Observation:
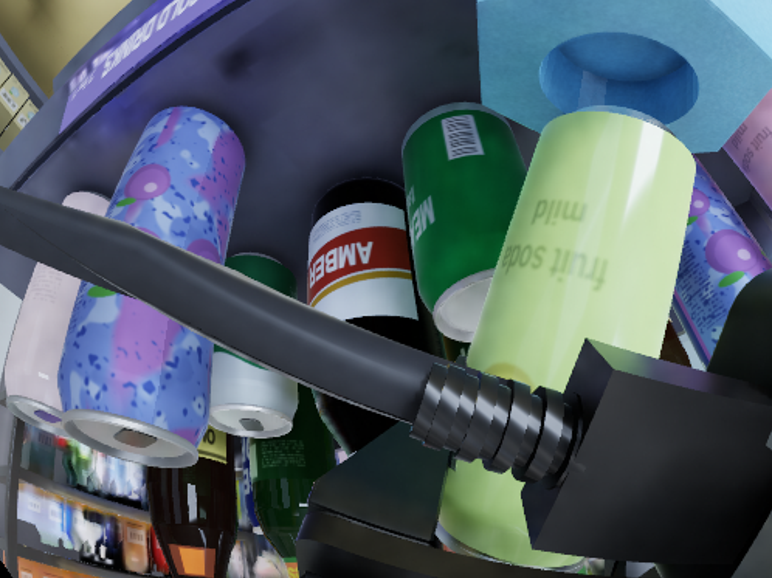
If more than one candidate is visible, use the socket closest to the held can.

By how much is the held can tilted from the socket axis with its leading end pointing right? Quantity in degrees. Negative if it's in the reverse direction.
7

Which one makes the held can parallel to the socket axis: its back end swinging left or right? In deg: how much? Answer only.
right, 7°

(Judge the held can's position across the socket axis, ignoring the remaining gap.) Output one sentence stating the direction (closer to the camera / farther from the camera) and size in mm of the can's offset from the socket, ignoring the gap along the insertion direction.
The can is 11 mm farther from the camera.

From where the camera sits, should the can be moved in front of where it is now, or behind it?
in front

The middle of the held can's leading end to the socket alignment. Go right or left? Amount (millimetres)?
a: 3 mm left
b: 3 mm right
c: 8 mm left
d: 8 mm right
a

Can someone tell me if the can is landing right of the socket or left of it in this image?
It's landing right of it.

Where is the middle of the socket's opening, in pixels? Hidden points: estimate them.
(618, 87)

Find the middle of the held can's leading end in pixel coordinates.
(621, 140)

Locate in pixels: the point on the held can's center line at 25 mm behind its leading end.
(606, 200)

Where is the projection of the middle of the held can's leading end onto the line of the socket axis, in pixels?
(614, 123)

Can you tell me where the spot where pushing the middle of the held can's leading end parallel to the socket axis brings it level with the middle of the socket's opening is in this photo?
(625, 105)

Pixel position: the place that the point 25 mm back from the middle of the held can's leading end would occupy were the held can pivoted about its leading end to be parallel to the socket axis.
(614, 201)
